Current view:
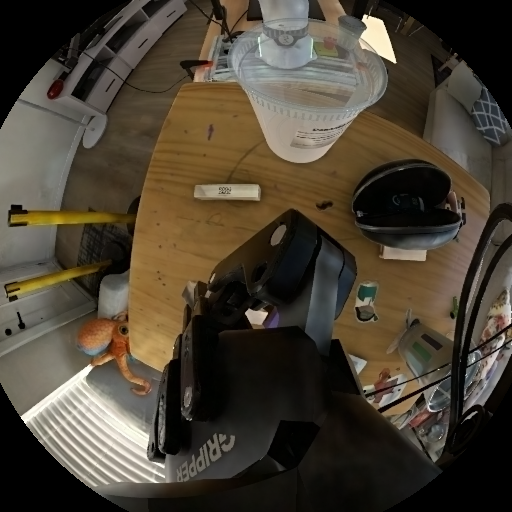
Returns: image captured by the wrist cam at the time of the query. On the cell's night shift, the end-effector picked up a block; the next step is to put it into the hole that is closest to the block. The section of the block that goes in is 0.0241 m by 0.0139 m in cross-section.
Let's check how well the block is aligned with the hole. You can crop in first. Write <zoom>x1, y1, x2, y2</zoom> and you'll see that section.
<zoom>170, 250, 330, 410</zoom>
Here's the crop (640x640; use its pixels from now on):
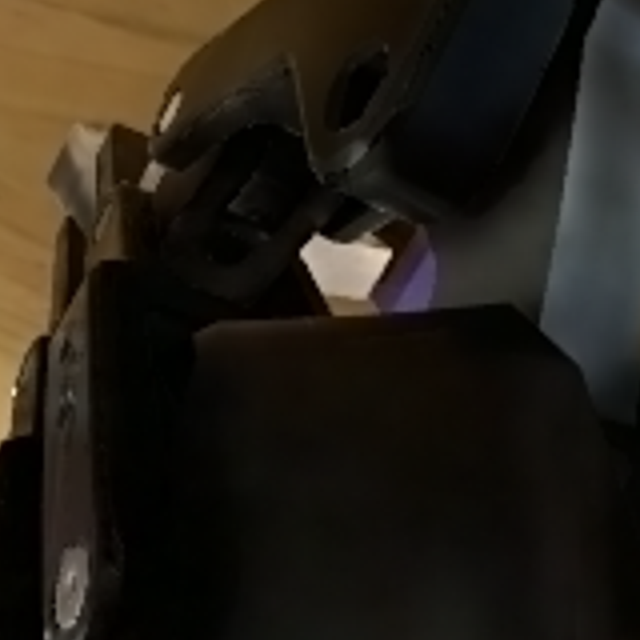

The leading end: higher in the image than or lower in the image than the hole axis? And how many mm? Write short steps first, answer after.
Leading end at x=348, y=250, hole at x=375, y=224
Gap along the axis ≈ 8.5 mm
Pushed straight in, it lands at x=376, y=255
Its miss has a component of 30.6 px toward the bottom of the picture
Scale that way ≈ 3.99 px/mm
Offset = 30.6 / 3.99 = 7.7 mm
=> lower, 7.7 mm

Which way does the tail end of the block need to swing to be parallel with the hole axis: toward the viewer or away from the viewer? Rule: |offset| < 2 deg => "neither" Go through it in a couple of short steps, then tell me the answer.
If it were straight, the block would be seen about 54° from end-on
It's seen about 40° from end-on
Its tail end leans 54 - 40 = 14° toward the viewer, so its leading end points away from the viewer
=> away

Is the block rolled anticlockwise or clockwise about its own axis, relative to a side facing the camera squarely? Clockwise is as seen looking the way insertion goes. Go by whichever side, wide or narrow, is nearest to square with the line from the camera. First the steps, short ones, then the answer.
Across its leading end, its midline runs from x=334, y=273 to x=362, y=225
Square to the camera, that would run from x=342, y=277 to x=354, y=222
So it's rolled about 23° clockwise
=> clockwise

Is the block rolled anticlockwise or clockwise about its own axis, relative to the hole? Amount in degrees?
anticlockwise, 7 deg

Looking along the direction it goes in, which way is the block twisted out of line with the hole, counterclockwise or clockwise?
It's twisted 7° counterclockwise out of line.

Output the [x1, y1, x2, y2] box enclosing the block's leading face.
[306, 201, 395, 301]

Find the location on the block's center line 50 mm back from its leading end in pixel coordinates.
x=188, y=212

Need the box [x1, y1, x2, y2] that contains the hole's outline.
[337, 167, 418, 285]

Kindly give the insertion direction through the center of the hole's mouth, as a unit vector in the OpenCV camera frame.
[0.79, 0.33, 0.51]

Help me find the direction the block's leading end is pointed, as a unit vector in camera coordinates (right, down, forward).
[0.63, 0.35, 0.69]

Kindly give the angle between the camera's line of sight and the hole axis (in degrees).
53 deg
